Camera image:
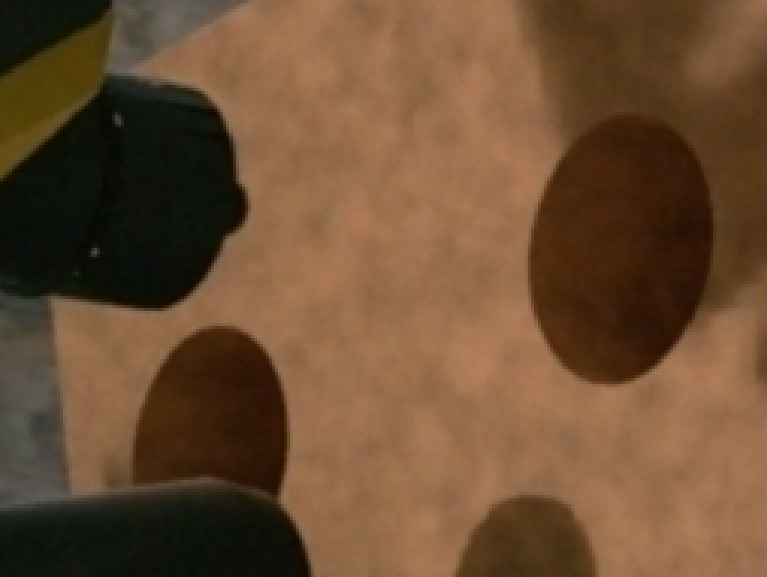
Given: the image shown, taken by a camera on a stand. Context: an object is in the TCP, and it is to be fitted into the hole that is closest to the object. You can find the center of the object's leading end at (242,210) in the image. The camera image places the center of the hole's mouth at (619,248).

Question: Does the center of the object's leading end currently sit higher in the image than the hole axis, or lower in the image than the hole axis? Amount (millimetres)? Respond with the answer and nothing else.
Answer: Lower, 1.8 mm
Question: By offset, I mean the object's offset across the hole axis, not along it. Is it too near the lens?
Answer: No
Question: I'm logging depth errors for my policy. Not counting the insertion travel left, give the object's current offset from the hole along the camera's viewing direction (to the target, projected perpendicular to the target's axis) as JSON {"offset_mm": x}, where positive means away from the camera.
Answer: {"offset_mm": 0.7}
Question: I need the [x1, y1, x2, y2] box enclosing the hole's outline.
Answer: [528, 113, 712, 385]
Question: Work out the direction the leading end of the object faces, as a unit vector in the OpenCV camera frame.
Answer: [0.72, 0.15, 0.67]
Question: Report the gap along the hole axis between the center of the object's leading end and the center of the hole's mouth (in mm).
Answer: 36.0 mm
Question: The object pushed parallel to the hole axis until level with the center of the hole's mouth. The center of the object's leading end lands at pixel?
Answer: (609,270)
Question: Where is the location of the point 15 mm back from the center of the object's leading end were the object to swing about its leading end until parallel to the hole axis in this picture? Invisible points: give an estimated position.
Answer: (75,183)
